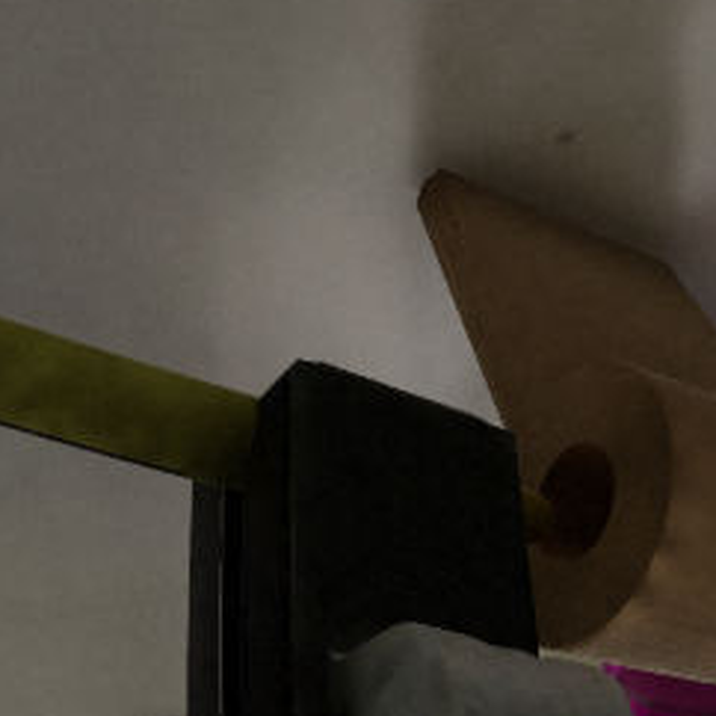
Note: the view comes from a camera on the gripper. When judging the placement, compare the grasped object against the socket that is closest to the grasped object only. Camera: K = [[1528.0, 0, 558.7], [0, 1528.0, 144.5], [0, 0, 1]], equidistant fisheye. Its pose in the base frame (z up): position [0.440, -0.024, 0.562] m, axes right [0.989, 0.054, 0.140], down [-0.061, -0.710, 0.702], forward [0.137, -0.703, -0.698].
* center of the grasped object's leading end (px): (541, 522)
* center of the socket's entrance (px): (573, 502)
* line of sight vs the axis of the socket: 53.9 deg
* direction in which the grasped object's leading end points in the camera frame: [0.78, 0.33, 0.53]
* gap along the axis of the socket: 1.0 mm
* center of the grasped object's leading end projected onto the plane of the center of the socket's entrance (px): (549, 524)

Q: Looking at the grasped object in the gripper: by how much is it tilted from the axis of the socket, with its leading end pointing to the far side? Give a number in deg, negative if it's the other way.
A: 1.1

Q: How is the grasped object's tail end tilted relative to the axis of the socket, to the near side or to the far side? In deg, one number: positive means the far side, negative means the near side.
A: -1.1

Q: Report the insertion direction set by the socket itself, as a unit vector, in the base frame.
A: [0.82, -0.57, 0.00]

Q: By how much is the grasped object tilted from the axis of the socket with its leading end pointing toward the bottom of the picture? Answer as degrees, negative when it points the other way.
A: -1.3

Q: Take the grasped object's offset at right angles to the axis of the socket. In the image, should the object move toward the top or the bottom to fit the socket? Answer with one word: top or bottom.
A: top

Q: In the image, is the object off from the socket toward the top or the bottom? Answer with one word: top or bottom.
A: bottom

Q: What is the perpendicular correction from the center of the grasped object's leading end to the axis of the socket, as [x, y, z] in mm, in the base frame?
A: [2.0, 2.9, -0.3]

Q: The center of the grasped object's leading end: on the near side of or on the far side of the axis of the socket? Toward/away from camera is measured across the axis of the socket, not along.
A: far side
